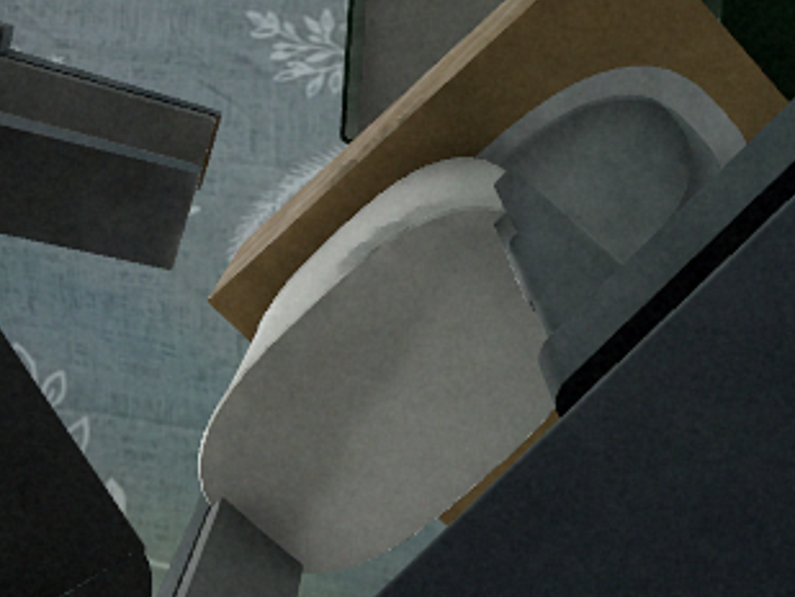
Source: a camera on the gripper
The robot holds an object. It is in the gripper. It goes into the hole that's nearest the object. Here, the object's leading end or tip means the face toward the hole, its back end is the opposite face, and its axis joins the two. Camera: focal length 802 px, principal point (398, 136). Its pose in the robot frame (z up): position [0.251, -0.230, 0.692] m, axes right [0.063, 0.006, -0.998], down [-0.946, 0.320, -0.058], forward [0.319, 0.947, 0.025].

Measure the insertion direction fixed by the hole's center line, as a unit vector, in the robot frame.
[0.54, 0.84, 0.00]

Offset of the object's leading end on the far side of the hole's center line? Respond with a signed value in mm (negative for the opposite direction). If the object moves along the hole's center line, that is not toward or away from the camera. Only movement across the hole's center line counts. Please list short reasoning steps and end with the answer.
Leading end at (399, 301), hole at (553, 252)
Gap along the axis ≈ 4.9 mm
Pushed straight in, it lands at (400, 291)
Its miss has a component of 19.8 px further from the camera
Scale that way ≈ 4.37 px/mm
Offset = 19.8 / 4.37 = 4.5 mm
Final answer: 4.5

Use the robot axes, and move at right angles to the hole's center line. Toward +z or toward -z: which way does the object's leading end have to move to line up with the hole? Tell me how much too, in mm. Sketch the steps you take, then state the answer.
Move to the right ≈ 33.2 mm, along [0.16, -0.11, -0.98]
Move further from the camera ≈ -4.5 mm, along [-0.82, 0.53, -0.20]
z: 33.2 × -0.98 + -4.5 × -0.2 = -31.6 mm
Final answer: -z, 31.6 mm

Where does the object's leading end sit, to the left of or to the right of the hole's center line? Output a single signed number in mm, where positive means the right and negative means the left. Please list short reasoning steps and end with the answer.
Leading end at (399, 301), hole at (553, 252)
Gap along the axis ≈ 4.9 mm
Pushed straight in, it lands at (400, 291)
Its miss has a component of 156.5 px to the left
Scale that way ≈ 4.72 px/mm
Offset = 156.5 / 4.72 = 33.2 mm
Final answer: -33.2

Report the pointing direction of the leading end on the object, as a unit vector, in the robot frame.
[0.46, 0.89, 0.01]

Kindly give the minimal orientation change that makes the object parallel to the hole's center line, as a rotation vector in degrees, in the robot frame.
[0, 0, -6]

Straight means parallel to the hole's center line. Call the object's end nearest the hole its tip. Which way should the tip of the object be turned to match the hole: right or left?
Right

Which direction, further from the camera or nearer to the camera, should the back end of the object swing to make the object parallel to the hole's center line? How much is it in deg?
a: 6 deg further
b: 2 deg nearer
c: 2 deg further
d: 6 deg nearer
a

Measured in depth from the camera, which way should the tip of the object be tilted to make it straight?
Toward the camera
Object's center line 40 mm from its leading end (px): (393, 388)
